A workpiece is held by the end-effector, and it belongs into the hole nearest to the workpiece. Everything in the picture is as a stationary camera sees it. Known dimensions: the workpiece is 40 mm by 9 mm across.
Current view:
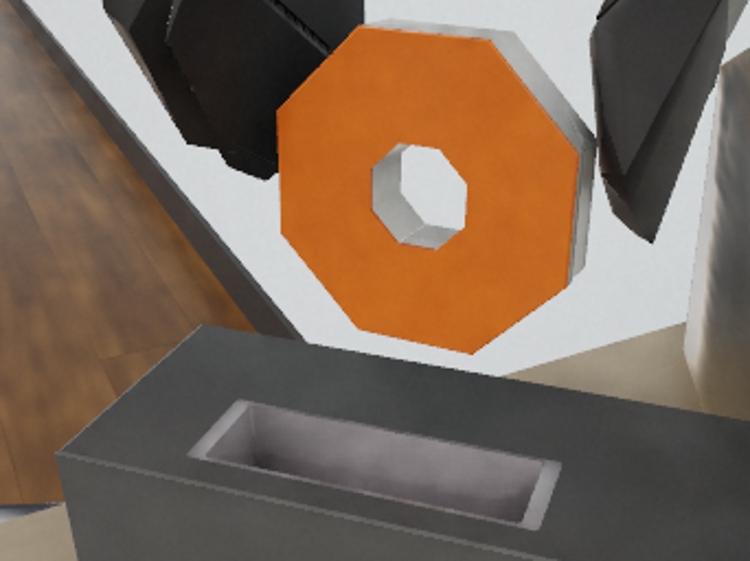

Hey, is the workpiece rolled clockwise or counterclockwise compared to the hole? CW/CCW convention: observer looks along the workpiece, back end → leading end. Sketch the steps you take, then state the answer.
Across its leading end, its midline runs from [362, 316] to [494, 345]
Matched to the hole, that would run from [360, 319] to [496, 342]
So it's rolled about 5° clockwise
=> clockwise
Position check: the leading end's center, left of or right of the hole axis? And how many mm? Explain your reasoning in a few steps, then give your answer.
Leading end at [427, 330], hole at [374, 459]
Gap along the axis ≈ 15.2 mm
Pushed straight in, it lands at [427, 422]
Its miss has a component of 52.8 px right
Scale that way ≈ 7.22 px/mm
Offset = 52.8 / 7.22 = 7.3 mm
=> right, 7.3 mm
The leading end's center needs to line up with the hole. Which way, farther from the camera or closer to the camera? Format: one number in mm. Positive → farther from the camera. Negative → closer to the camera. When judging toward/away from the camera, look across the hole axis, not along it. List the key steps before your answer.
Leading end at [427, 330], hole at [374, 459]
Gap along the axis ≈ 15.2 mm
Pushed straight in, it lands at [427, 422]
Its miss has a component of 35.2 px farther from the camera
Scale that way ≈ 4.27 px/mm
Offset = 35.2 / 4.27 = 8.2 mm
=> -8.2
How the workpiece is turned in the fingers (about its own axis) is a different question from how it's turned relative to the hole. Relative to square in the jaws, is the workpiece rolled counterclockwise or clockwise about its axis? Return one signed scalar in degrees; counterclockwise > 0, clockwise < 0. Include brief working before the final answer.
Across its leading end, its midline runs from [362, 316] to [494, 345]
Square in the fingers, that would run from [359, 319] to [496, 341]
So it's rolled about 6° clockwise
=> -6
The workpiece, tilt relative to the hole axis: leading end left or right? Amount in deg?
left, 2°
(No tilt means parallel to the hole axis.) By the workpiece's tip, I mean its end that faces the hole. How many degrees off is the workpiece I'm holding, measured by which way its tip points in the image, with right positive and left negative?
-2°
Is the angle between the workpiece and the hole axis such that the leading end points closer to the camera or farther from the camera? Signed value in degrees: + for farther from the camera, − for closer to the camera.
-5
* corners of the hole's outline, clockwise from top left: [250, 404], [544, 462], [521, 523], [203, 456]
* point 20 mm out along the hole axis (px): [370, 330]
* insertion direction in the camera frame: [-0.03, 0.88, 0.47]
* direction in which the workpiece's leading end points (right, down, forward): [-0.05, 0.92, 0.39]
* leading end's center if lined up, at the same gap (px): [371, 363]
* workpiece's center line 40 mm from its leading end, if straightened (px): [427, 33]
